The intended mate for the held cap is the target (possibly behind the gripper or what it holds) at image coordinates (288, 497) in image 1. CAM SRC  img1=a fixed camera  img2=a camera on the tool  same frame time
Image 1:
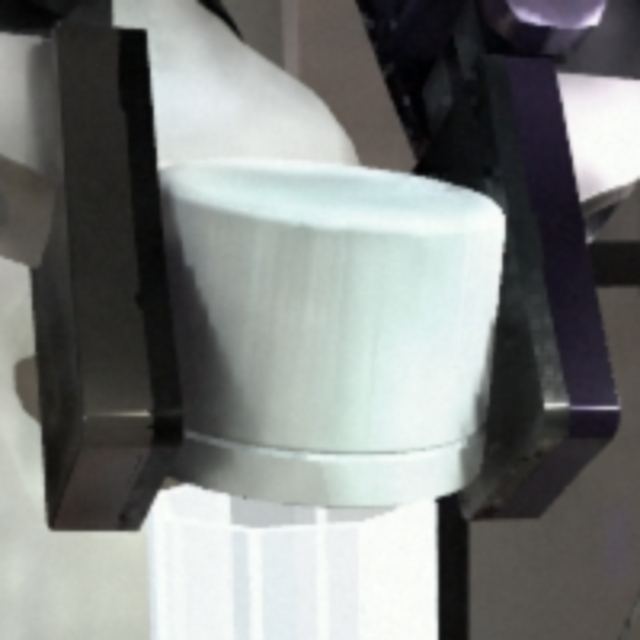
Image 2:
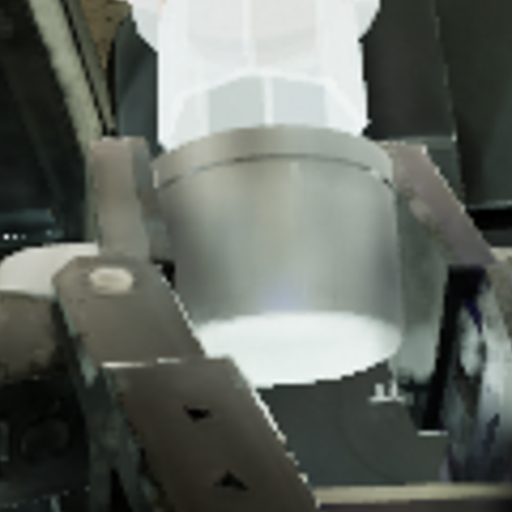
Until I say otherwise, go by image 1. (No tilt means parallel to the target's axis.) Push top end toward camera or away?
away
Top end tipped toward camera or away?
toward
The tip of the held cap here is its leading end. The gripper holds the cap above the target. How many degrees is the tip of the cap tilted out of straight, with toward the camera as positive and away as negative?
-8°
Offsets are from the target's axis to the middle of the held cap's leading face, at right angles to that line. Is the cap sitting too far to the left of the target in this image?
No
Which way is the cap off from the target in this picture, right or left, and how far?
Right, 1.5 mm
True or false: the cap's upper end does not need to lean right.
true
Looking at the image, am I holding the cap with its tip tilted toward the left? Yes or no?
Yes
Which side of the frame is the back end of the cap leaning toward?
Right
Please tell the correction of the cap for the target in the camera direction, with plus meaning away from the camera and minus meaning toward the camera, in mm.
+2.4 mm
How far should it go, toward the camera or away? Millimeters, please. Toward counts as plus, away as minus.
-2.4 mm
